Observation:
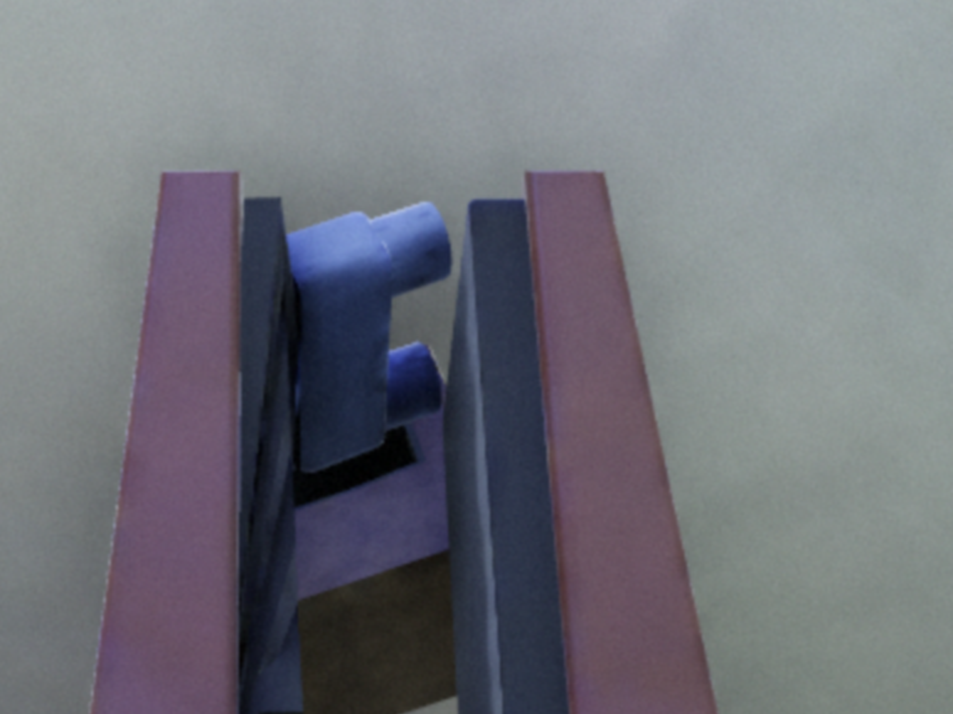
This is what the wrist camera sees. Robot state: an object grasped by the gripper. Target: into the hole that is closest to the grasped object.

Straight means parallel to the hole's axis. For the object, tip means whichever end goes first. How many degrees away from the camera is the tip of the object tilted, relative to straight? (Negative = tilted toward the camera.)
6°
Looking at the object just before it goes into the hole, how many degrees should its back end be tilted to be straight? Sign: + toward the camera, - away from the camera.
-6°
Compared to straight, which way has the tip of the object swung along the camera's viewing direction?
Away from the camera
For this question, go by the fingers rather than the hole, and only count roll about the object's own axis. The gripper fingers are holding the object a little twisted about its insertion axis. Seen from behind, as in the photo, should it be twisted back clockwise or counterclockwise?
Clockwise
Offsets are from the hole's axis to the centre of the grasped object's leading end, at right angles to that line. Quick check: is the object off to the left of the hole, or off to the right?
It's off to the right.
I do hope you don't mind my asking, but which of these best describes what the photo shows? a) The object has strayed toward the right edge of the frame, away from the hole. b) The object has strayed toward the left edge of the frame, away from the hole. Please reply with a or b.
a
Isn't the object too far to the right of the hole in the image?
Yes
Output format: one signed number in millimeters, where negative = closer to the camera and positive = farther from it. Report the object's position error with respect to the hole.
-6.6
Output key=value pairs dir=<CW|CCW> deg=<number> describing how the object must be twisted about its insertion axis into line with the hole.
dir=CW deg=10
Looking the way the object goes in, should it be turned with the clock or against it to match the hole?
With it
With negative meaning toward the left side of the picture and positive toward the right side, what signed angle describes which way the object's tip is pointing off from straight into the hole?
-11°
